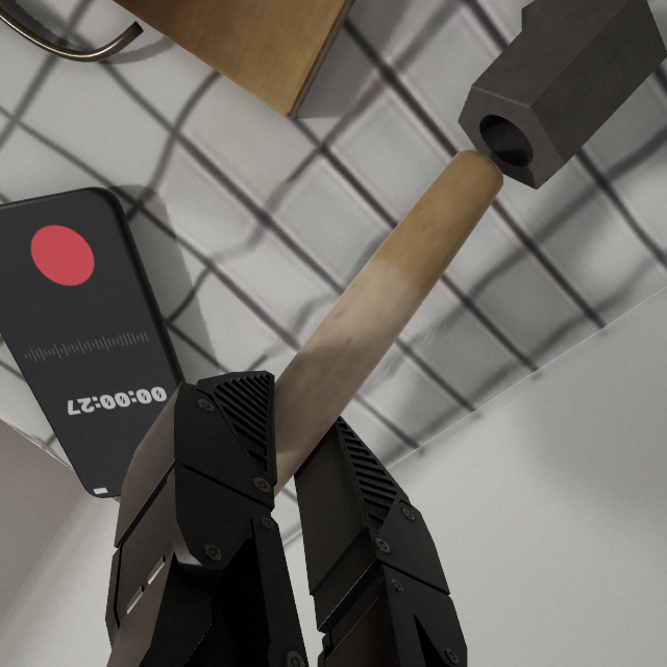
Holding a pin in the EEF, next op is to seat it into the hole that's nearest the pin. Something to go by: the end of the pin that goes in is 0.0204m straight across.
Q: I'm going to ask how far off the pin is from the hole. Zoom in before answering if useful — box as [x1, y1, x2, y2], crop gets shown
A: [300, 80, 610, 390]
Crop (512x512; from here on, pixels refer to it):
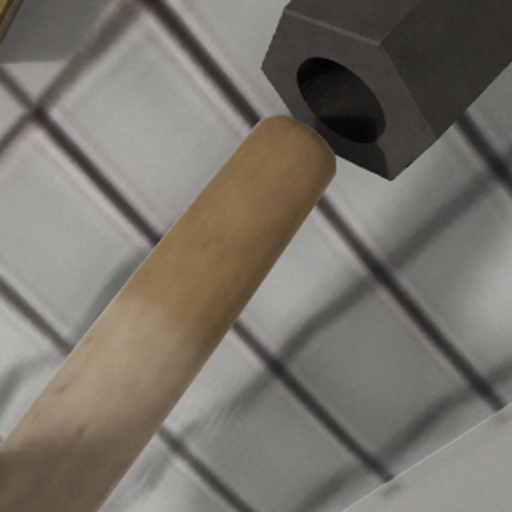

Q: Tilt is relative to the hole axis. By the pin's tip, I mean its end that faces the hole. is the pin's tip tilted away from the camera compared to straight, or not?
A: no

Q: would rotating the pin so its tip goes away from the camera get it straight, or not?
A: yes

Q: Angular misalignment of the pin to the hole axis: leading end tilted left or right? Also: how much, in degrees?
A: 6° left

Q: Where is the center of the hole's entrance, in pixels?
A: (339, 102)

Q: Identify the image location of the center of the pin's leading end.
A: (307, 135)

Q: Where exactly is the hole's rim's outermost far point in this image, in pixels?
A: (321, 121)

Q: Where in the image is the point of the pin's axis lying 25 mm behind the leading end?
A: (225, 242)

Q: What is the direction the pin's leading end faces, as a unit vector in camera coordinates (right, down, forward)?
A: [0.59, -0.79, -0.19]

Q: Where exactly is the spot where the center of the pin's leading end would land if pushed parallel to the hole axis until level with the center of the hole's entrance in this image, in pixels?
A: (338, 101)
